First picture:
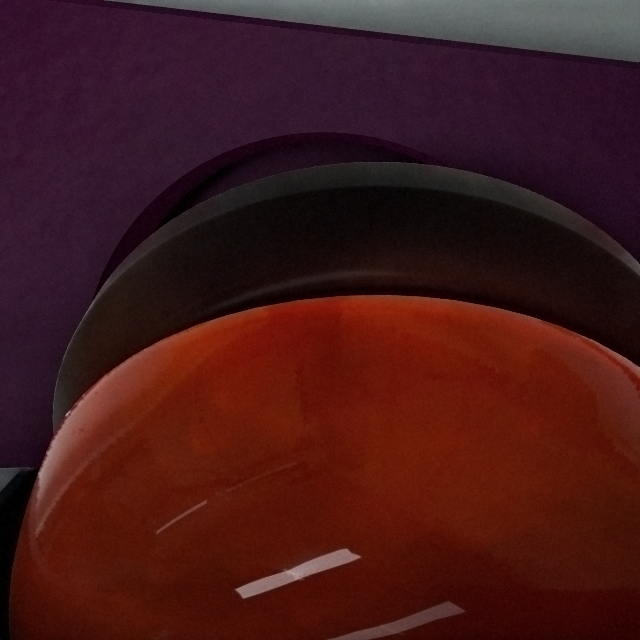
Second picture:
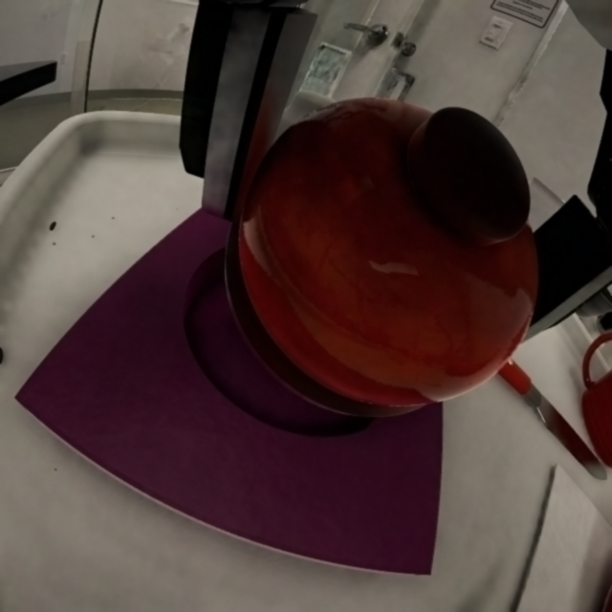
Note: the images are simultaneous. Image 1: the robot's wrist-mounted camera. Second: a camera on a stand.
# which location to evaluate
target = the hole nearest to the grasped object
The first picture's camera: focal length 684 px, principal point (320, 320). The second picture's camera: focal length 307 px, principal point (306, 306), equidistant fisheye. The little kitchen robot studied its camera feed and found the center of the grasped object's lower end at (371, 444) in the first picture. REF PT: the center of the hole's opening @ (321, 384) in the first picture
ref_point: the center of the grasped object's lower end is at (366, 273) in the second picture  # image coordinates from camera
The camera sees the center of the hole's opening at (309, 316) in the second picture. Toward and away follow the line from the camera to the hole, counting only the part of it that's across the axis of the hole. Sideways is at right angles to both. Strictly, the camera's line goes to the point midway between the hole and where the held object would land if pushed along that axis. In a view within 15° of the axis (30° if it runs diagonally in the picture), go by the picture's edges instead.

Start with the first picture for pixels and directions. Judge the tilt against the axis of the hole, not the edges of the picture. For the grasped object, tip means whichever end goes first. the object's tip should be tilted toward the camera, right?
no
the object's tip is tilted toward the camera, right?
yes
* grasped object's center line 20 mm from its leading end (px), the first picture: (371, 595)
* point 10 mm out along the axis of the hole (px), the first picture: (317, 404)
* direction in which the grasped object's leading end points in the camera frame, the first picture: [0.06, -0.58, 0.81]
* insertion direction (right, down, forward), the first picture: [0.07, -0.18, 0.98]
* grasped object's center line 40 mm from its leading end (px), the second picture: (469, 180)
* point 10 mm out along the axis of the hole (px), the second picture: (321, 294)
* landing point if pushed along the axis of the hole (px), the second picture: (330, 326)
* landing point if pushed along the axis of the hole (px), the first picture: (370, 390)
